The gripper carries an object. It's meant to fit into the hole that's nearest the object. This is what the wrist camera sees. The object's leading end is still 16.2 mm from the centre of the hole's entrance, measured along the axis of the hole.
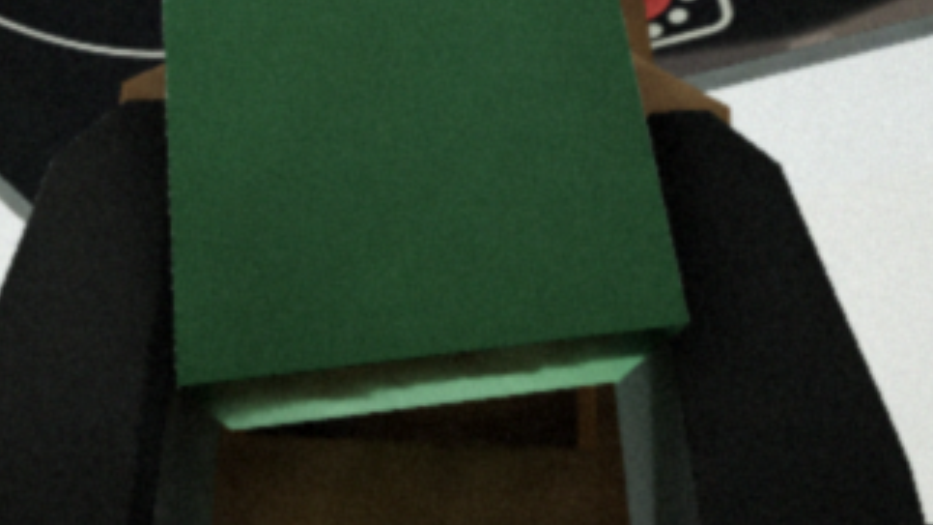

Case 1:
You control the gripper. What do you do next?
Turn the object 9.6 degrees clockwise, as seen from its back end. Then slide it straight in.
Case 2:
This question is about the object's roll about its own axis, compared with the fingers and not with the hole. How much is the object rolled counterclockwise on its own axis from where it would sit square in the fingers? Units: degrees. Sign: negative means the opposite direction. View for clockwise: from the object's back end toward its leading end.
6.9
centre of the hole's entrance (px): [417, 264]
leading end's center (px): [407, 220]
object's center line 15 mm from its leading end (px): [408, 170]
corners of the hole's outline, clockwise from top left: [259, 100], [591, 113], [596, 449], [221, 433]
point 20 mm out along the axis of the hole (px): [416, 210]
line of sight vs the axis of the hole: 15.2 degrees
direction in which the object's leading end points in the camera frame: [-0.03, 0.37, 0.93]
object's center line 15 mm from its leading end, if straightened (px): [404, 170]
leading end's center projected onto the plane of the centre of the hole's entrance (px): [410, 262]
